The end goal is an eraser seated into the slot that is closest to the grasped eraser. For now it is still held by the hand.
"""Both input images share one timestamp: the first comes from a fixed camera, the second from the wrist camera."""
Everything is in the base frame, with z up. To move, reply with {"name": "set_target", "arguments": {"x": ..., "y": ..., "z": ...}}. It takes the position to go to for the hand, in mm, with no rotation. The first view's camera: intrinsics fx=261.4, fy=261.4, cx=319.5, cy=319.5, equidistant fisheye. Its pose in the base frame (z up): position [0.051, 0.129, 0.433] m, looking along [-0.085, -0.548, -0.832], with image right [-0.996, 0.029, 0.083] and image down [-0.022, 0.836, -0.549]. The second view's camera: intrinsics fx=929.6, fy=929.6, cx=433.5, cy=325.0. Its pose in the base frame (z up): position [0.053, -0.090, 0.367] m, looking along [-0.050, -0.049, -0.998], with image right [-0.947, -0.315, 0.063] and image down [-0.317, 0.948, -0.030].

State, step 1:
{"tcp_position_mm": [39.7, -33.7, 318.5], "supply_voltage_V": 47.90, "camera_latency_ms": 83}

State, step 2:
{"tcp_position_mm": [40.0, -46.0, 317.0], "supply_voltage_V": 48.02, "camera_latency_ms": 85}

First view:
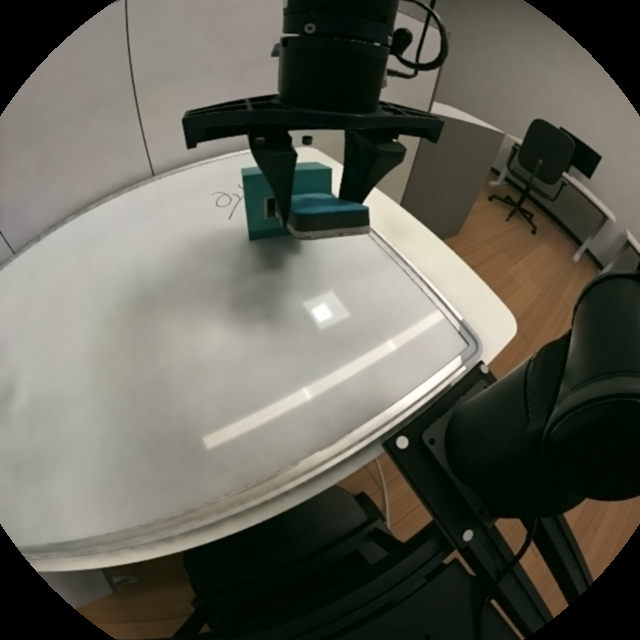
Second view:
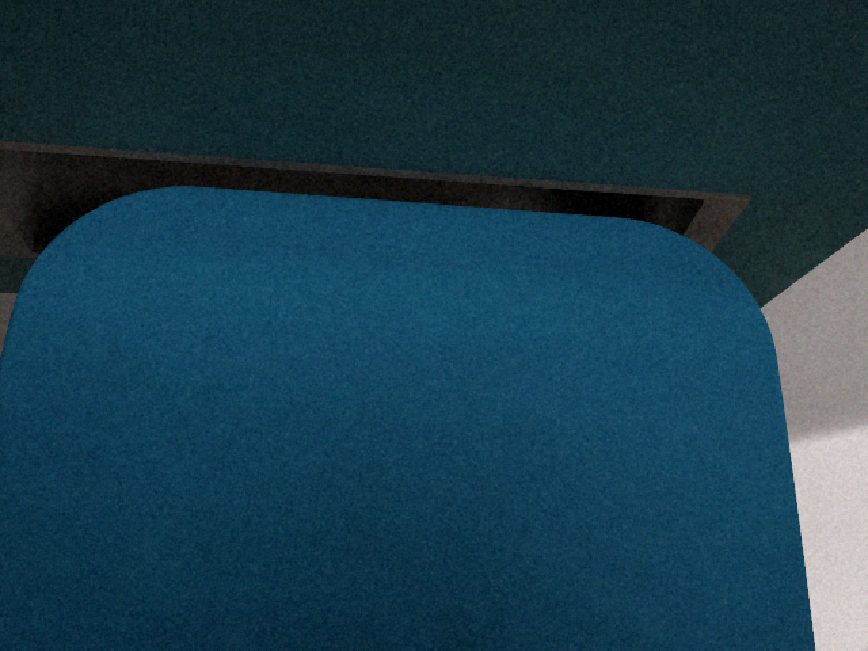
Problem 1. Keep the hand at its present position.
{"name": "set_target", "arguments": {"x": 40.0, "y": -46.0, "z": 317.0}}
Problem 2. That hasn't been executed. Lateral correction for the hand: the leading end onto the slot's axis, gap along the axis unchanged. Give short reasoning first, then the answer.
Now at [40.0, -46.0, 317.0]
Move by [4.5, 1.8, -2.2]
x: 40.0 + 4.5 = 44.5
y: -46.0 + 1.8 = -44.2
z: 317.0 - 2.2 = 314.8
=> {"name": "set_target", "arguments": {"x": 44.5, "y": -44.2, "z": 314.8}}
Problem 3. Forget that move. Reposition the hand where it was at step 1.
{"name": "set_target", "arguments": {"x": 39.7, "y": -33.7, "z": 318.5}}
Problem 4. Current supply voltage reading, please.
48.02 V
